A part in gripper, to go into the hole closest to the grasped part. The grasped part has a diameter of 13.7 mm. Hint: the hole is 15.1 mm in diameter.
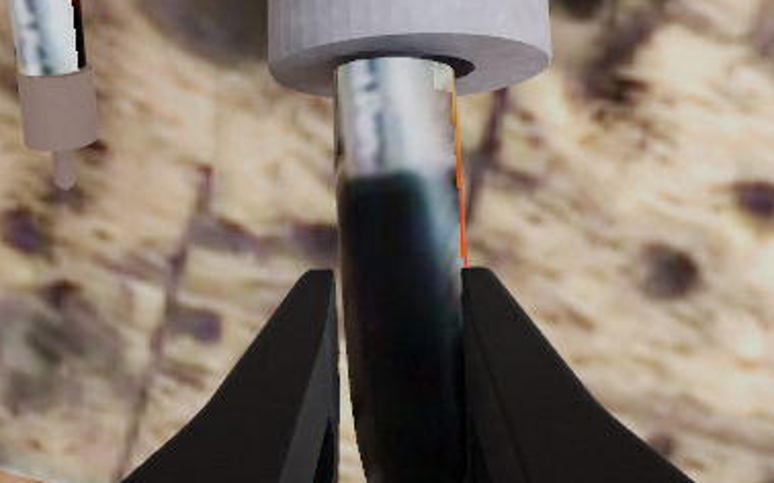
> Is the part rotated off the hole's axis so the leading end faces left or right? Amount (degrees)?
0°

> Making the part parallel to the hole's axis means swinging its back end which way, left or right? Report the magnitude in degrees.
0°

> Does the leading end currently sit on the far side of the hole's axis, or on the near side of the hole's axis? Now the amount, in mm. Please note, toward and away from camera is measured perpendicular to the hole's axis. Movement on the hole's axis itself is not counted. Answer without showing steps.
near side, 5 mm

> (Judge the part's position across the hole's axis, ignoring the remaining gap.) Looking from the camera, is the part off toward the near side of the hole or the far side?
Near side

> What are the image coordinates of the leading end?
(393,69)

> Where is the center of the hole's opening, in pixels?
(410,71)

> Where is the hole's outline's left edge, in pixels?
(344,74)

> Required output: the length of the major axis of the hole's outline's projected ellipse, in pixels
129 px

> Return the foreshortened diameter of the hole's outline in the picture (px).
31 px

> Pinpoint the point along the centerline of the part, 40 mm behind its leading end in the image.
(408,453)

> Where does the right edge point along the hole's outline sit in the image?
(475,68)

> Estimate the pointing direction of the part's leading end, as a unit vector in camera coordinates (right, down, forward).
[-0.03, -0.97, 0.25]

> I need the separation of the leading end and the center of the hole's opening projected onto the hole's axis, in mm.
1 mm

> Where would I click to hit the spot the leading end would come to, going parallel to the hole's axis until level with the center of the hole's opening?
(393,61)
